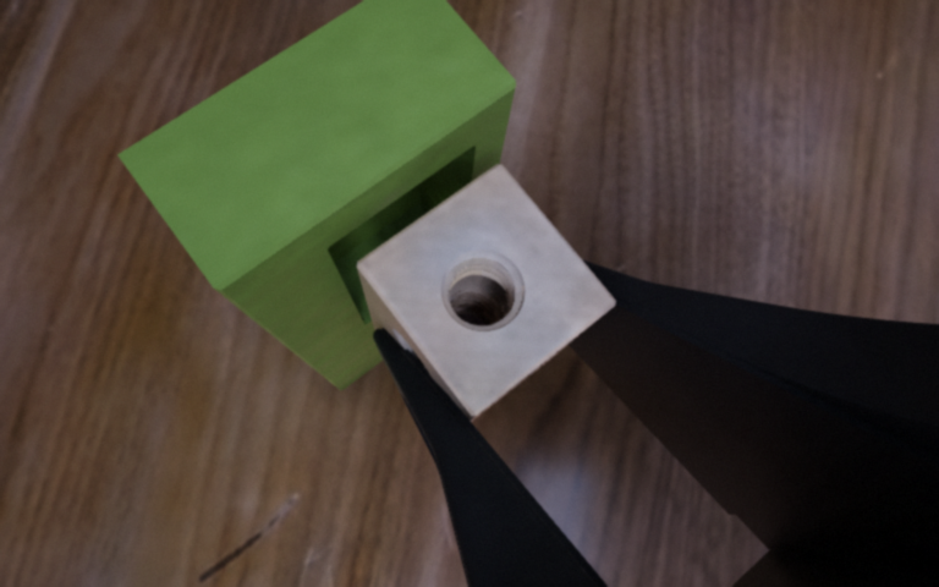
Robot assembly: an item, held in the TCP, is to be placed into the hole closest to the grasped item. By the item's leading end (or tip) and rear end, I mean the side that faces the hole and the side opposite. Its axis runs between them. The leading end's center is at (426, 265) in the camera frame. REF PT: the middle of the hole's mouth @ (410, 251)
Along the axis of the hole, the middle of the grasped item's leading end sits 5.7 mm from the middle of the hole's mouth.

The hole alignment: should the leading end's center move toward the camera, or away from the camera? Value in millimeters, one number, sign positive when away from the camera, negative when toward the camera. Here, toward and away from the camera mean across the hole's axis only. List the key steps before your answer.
Leading end at (426, 265), hole at (410, 251)
Gap along the axis ≈ 5.7 mm
Pushed straight in, it lands at (409, 243)
Its miss has a component of 7.1 px toward the camera
Scale that way ≈ 1.3 px/mm
Offset = 7.1 / 1.3 = 5.5 mm
Answer: 5.5
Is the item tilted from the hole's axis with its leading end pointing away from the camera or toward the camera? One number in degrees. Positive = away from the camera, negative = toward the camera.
-1
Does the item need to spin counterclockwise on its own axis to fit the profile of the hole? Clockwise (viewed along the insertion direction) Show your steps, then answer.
Across its leading end, its midline runs from (367, 307) to (482, 224)
Matched to the hole, that would run from (367, 308) to (483, 223)
So it's rolled about 2° clockwise
Answer: Yes
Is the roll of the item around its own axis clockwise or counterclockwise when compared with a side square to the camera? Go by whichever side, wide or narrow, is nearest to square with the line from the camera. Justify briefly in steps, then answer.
Across its leading end, its midline runs from (367, 307) to (482, 224)
Square to the camera, that would run from (369, 310) to (483, 220)
So it's rolled about 11° clockwise
Answer: Clockwise
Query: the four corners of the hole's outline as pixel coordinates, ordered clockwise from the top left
(326, 248), (476, 144), (462, 253), (365, 325)
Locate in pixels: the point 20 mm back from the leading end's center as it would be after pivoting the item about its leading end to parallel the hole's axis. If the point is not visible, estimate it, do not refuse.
(487, 342)
